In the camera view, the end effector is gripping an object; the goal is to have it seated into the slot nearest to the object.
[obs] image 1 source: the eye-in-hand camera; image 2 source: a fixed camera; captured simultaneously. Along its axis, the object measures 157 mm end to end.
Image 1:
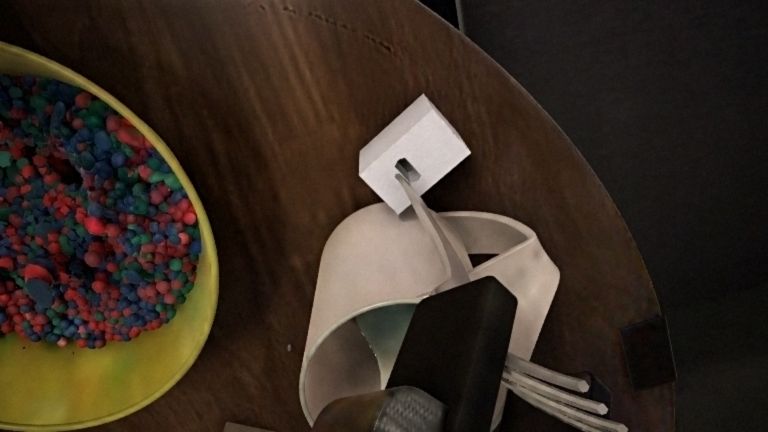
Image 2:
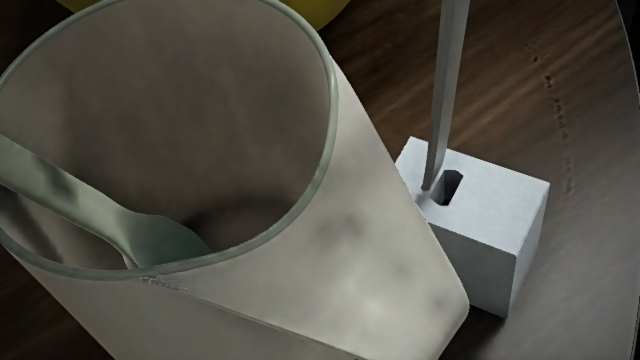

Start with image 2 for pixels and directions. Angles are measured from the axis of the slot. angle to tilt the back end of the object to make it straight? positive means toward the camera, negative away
-4°
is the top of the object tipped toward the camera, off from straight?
yes
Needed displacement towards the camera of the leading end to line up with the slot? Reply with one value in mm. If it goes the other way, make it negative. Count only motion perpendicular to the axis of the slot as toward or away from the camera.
0.6
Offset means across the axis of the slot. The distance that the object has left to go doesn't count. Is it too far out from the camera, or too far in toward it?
Too far out from the camera, 0.6 mm.
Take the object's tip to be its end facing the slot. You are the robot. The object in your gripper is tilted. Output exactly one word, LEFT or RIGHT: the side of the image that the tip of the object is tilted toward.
LEFT
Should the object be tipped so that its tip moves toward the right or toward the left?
Its tip should move toward the right.
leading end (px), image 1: x=403, y=181
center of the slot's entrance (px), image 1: x=407, y=170
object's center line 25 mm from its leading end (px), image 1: x=413, y=198
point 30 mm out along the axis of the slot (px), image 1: x=413, y=194
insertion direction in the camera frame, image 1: [-0.03, -0.38, 0.92]
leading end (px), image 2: x=431, y=178
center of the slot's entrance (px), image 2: x=446, y=187
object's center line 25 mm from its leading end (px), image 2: x=437, y=127
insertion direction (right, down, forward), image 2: [0.14, 0.57, 0.81]
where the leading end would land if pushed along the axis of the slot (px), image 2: x=431, y=185
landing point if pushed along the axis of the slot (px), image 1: x=402, y=178
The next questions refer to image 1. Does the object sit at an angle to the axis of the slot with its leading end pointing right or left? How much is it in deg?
6 degrees left
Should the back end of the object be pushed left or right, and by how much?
Left, 6°
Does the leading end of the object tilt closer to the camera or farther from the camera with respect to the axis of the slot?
farther
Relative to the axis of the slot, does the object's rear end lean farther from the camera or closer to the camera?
closer
